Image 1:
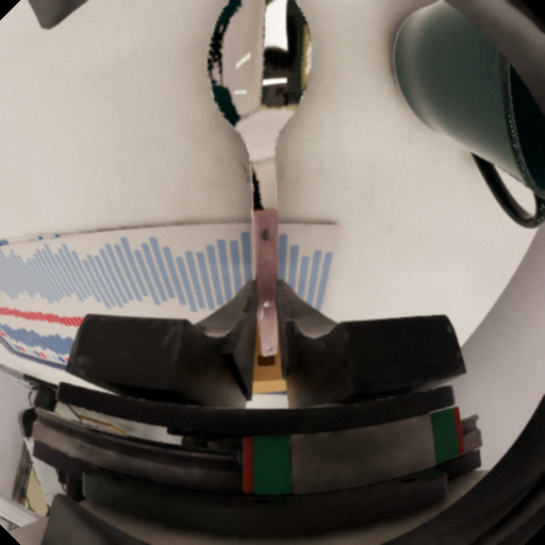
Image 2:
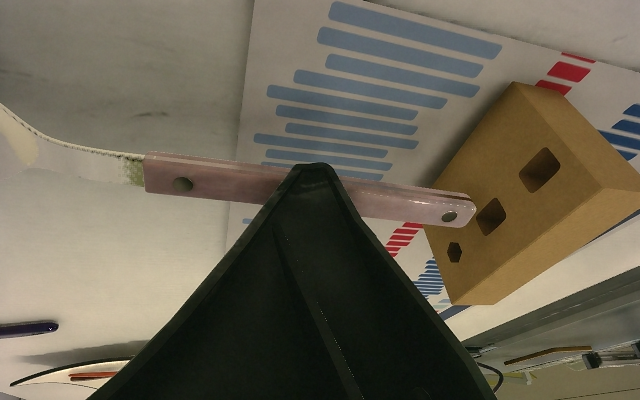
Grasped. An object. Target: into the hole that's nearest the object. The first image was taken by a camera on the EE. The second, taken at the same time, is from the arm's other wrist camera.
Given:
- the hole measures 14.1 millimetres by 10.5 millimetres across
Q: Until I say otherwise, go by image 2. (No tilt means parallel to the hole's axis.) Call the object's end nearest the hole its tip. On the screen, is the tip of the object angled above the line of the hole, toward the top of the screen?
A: No

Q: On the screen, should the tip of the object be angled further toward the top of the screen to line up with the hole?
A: Yes

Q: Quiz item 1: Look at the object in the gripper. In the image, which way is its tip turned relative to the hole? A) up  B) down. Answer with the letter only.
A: B

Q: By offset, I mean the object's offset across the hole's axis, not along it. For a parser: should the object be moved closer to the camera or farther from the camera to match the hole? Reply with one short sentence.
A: It should be moved farther from the camera.

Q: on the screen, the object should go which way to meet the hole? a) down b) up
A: a

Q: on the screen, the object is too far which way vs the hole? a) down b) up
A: b

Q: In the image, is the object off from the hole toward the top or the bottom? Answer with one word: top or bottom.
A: top

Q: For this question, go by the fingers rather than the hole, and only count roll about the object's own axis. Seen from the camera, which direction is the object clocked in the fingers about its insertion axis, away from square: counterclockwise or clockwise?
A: counterclockwise

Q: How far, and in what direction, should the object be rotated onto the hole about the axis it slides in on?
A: 8 degrees clockwise

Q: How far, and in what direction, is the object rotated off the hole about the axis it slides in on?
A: 8 degrees counterclockwise

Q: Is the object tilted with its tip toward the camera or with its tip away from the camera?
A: It's tilted 2° with its tip toward the camera.

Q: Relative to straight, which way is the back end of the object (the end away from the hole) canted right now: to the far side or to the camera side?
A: Far side

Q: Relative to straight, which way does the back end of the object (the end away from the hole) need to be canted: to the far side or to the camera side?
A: Camera side
